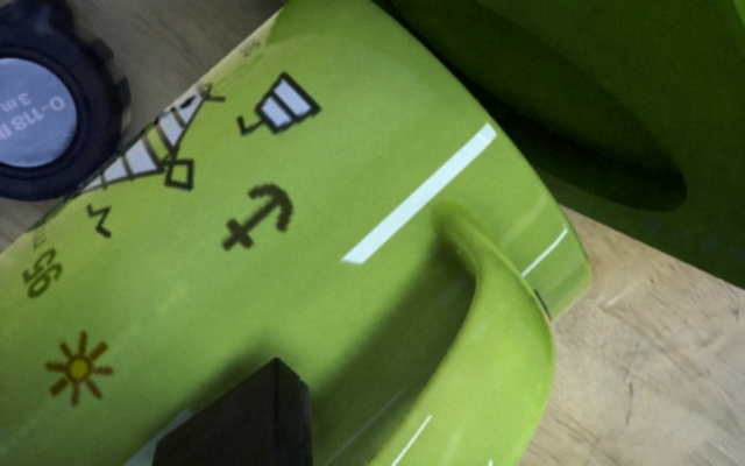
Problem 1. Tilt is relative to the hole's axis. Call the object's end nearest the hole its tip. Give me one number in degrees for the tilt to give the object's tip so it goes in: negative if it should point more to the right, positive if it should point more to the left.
+13°

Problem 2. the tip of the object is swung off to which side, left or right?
right

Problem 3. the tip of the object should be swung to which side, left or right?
left

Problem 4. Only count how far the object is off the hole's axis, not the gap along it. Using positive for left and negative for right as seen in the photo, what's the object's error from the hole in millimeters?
+4.3 mm

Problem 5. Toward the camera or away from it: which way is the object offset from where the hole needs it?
Toward

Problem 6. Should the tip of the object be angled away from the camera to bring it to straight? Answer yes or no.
no

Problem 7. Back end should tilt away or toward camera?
away
